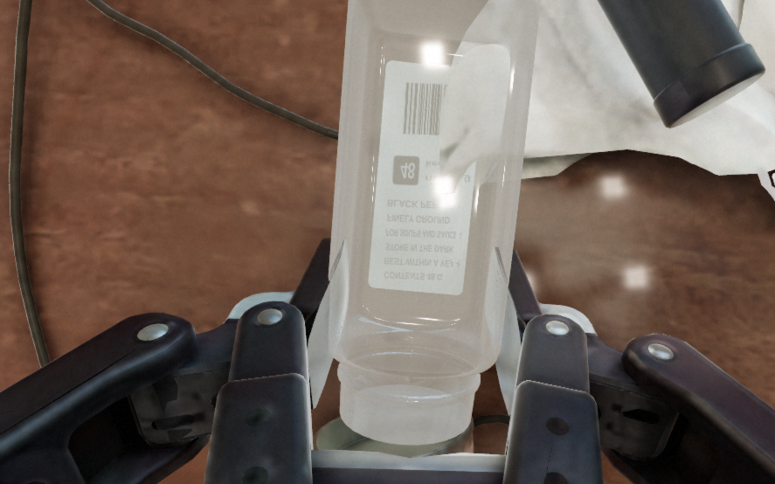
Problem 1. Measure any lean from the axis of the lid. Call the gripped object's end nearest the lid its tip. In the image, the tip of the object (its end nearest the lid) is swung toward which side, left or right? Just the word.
left

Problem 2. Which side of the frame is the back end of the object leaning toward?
Right

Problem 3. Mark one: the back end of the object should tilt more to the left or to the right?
left

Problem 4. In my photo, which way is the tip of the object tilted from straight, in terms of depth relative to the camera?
Away from the camera

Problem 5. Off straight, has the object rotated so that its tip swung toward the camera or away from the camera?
Away from the camera

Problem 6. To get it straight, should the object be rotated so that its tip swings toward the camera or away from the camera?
Toward the camera

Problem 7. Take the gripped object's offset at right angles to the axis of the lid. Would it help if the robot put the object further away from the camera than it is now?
Yes

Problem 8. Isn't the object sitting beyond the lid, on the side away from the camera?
No

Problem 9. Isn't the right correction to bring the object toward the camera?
No

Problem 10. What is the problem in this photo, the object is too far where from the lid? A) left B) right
B

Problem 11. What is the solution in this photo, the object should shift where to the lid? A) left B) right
A
